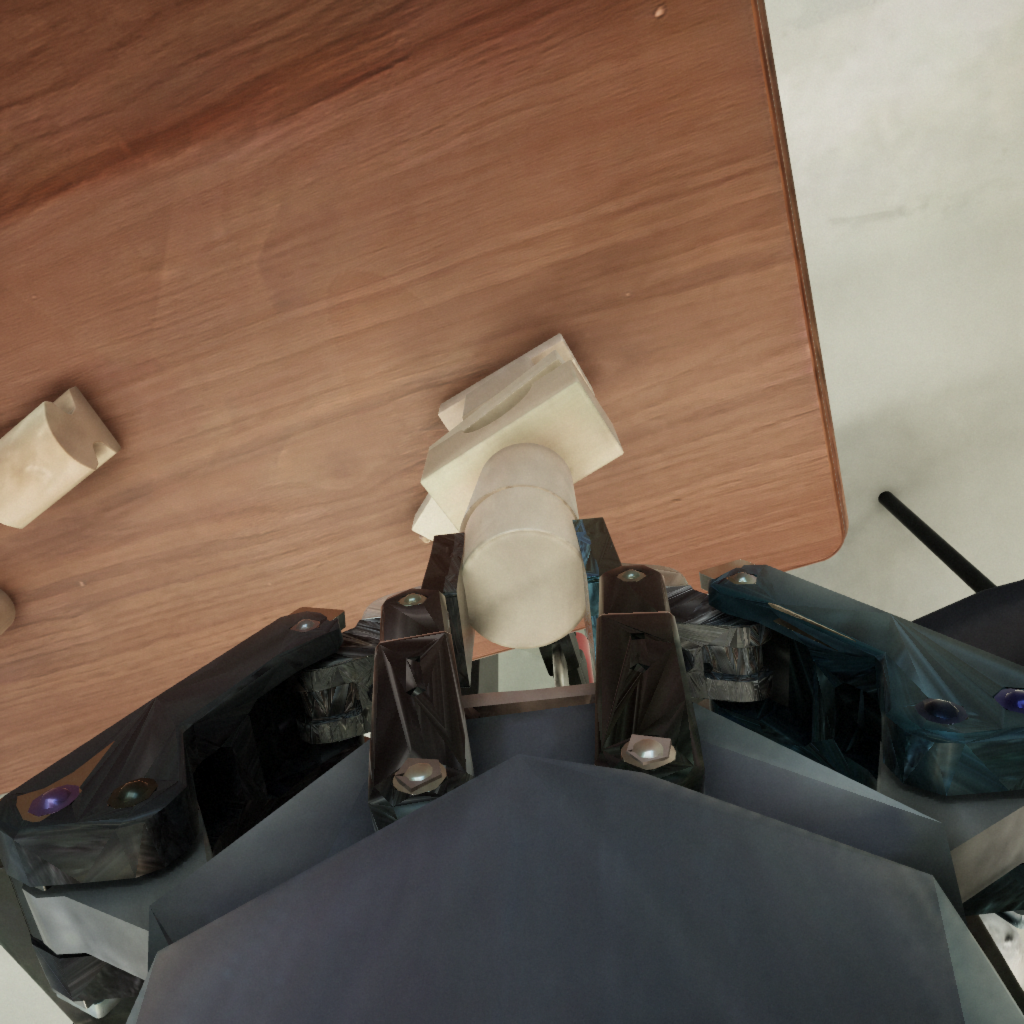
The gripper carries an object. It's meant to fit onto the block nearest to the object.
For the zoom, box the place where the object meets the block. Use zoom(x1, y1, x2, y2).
zoom(400, 420, 620, 640)
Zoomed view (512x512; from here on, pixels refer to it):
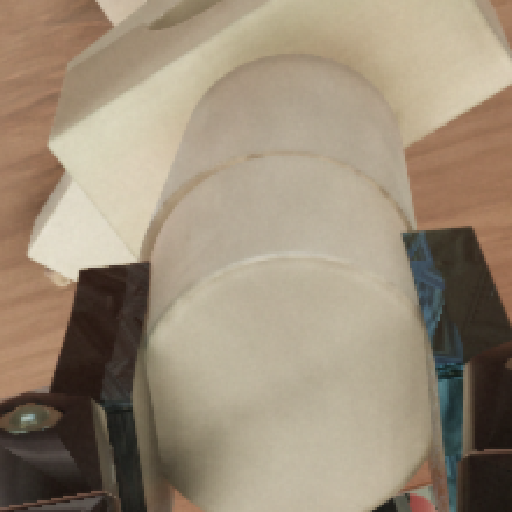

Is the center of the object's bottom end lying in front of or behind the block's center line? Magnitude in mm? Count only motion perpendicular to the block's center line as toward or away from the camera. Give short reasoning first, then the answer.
Leading end at (282, 280), block at (279, 283)
Gap along the axis ≈ 2.6 mm
Pushed straight on, it lands at (281, 269)
Its miss has a component of 14.5 px toward the viewer
Scale that way ≈ 8.16 px/mm
Offset = 14.5 / 8.16 = 1.8 mm
Answer: in front, 1.8 mm

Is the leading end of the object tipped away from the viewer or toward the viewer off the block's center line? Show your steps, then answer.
If it were straight, the object would be seen about 28° from end-on
It's seen about 21° from end-on
Its back end leans 28 - 21 = 7° toward the viewer, so its leading end points away from the viewer
Answer: away

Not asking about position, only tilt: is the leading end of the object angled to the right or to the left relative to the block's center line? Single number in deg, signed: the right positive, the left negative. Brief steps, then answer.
Leading end at (282, 280)
30 mm back along its center line: (291, 400)
If it were straight, that would be at (290, 430)
The difference has a component of 2.7 px to the right
At about 10.89 px/mm, that's 2.7 / 10.89 = 0.2 mm
Its back end leans asin(0.2 / 30) = 0° that way
Answer: 0

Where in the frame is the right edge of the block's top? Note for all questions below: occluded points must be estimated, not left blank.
(424, 276)

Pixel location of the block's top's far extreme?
(286, 407)

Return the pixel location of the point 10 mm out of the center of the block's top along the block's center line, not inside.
(282, 328)
